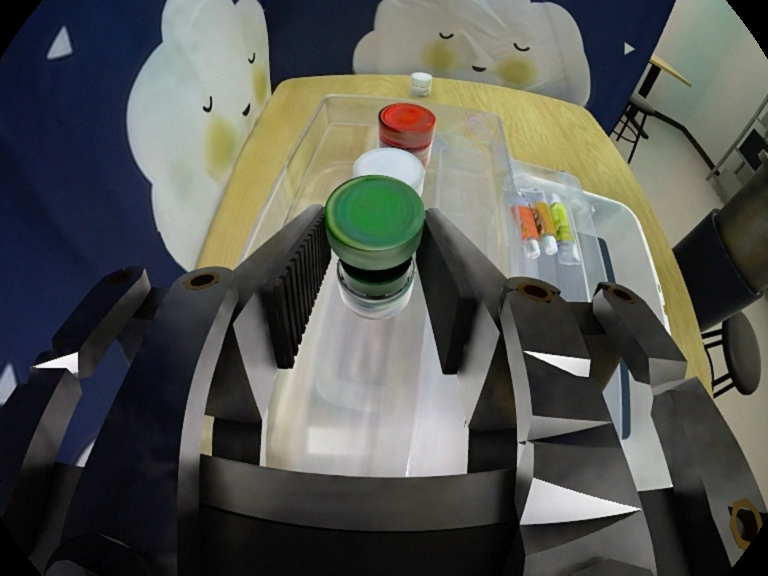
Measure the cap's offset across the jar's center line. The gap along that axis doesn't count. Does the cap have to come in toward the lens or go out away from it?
in
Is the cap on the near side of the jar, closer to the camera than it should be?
No
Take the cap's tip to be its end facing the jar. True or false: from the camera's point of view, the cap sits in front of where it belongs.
False
